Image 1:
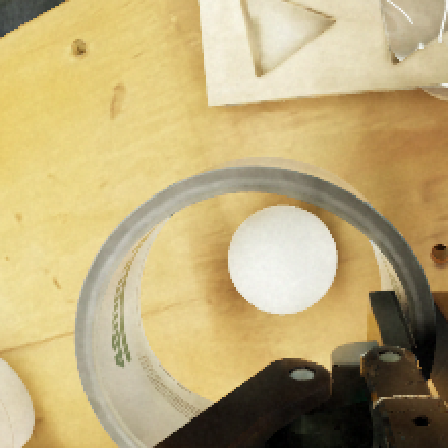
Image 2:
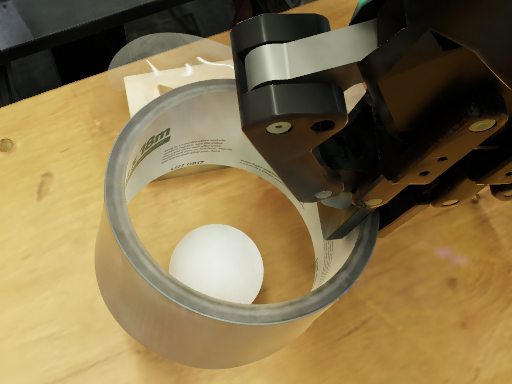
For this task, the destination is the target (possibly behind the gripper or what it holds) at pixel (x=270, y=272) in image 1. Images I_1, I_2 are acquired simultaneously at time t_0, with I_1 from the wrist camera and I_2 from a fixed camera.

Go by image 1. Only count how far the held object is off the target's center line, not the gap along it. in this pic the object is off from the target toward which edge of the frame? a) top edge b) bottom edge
b
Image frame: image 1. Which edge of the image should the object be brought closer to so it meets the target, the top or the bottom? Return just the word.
top
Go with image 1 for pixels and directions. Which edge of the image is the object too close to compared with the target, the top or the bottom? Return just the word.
bottom
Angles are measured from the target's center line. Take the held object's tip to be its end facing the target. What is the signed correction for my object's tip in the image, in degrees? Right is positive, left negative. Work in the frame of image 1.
12.0°
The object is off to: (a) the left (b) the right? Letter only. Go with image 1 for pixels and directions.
a
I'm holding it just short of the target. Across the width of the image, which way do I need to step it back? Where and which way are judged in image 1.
To the right.
